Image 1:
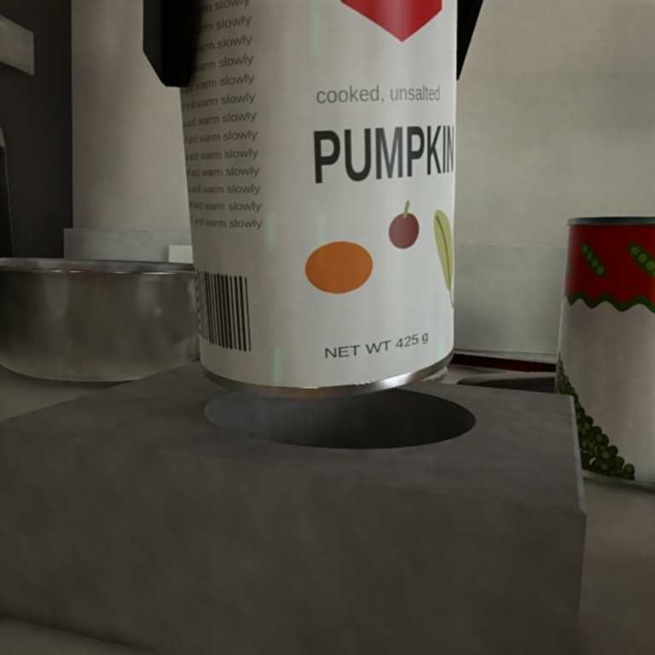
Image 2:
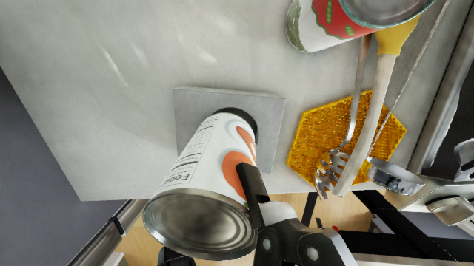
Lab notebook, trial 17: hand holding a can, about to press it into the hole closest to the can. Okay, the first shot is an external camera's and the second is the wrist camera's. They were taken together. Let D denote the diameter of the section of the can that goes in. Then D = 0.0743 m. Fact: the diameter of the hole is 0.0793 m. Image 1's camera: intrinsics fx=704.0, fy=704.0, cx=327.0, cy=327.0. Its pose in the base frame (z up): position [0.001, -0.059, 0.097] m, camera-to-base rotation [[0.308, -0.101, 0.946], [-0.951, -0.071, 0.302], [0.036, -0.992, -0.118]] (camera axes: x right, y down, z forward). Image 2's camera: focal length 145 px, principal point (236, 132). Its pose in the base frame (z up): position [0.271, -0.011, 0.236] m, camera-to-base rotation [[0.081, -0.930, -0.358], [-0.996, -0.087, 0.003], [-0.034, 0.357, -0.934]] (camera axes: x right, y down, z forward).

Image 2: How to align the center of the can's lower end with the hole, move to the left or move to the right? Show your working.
Leading end at (226, 139), hole at (230, 135)
Gap along the axis ≈ 15.0 mm
Pushed straight in, it lands at (227, 134)
Its miss has a component of 3.5 px to the left
Scale that way ≈ 0.72 px/mm
Offset = 3.5 / 0.72 = 4.9 mm
Final answer: Right

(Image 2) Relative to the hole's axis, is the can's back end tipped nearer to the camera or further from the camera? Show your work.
If it were straight, the can would be seen about 24° from end-on
It's seen about 32° from end-on
Its back end leans 32 - 24 = 8° further from the camera, so its leading end points nearer to the camera
Final answer: Further

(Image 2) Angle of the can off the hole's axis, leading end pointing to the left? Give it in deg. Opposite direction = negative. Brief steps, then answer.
Leading end at (226, 139)
50 mm back along its center line: (218, 165)
If it were straight, that would be at (220, 159)
The difference has a component of 0.7 px to the left
At about 1.02 px/mm, that's 0.7 / 1.02 = 0.7 mm
Its back end leans asin(0.7 / 50) = 1° that way, so its leading end points to the right
Final answer: -1

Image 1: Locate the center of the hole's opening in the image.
(340, 409)

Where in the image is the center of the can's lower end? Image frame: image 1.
(327, 357)

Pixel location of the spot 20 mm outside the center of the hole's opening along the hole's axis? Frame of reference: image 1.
(342, 342)

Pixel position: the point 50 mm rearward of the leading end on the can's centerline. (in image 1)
(320, 183)

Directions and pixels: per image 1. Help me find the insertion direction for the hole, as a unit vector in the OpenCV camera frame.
[-0.04, 0.99, 0.12]

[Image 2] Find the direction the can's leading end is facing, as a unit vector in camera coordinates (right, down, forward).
[0.08, -0.48, 0.87]

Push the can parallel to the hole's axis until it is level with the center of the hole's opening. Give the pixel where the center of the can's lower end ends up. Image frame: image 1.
(325, 407)
